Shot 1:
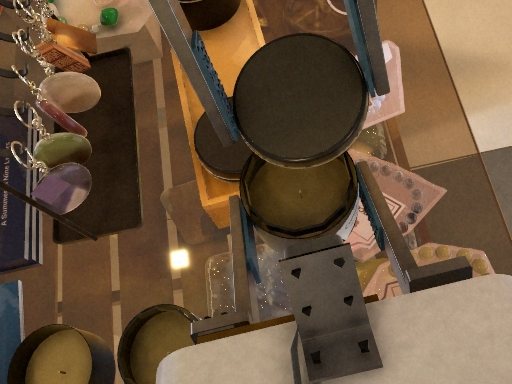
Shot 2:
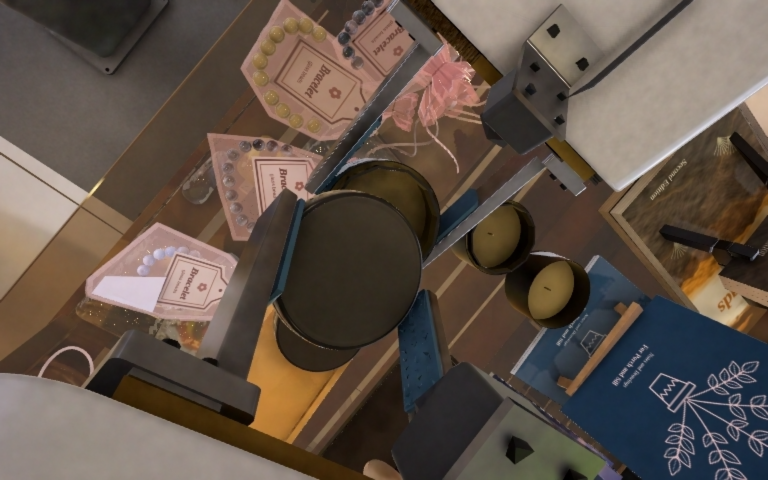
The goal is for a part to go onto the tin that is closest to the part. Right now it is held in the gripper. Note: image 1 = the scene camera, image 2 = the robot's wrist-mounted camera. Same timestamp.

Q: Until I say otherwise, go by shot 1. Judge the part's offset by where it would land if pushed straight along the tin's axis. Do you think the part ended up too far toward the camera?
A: No

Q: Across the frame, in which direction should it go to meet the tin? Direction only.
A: left

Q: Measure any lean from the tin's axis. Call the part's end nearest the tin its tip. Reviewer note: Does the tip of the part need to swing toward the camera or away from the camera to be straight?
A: The tip needs to swing 12° toward the camera.

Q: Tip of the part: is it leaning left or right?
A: Right.

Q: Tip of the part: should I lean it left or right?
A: Left.

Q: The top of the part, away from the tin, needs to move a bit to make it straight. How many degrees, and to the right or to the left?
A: 5° to the right
